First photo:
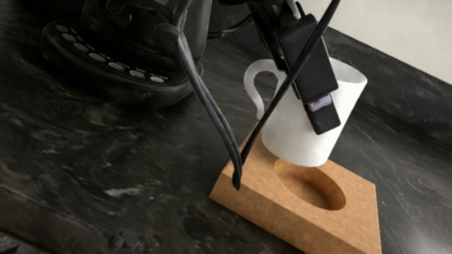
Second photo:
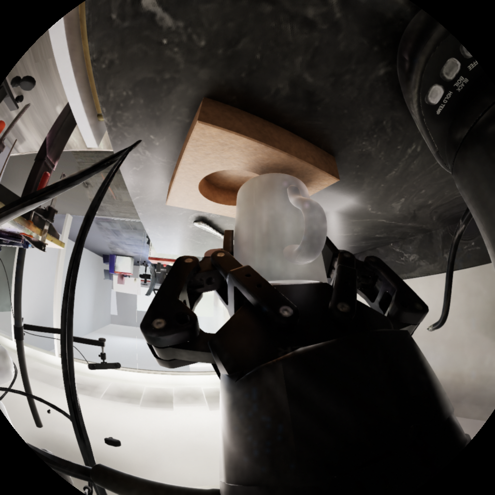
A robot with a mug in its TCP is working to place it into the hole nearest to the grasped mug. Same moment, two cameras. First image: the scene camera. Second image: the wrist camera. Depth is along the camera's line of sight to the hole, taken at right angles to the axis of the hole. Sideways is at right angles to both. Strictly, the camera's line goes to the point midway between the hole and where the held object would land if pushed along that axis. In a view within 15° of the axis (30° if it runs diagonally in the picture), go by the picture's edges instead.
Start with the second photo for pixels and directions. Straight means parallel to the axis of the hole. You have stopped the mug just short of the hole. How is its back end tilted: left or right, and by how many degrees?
Right, 2°
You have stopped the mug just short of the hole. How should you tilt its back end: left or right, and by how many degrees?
Left, 2°
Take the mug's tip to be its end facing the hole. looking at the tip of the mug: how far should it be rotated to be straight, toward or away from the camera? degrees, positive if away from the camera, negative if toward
-8°
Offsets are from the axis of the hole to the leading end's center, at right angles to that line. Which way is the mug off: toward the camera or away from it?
Toward the camera, 9.8 mm.
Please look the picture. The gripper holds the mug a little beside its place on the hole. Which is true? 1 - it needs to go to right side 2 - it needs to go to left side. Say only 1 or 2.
2
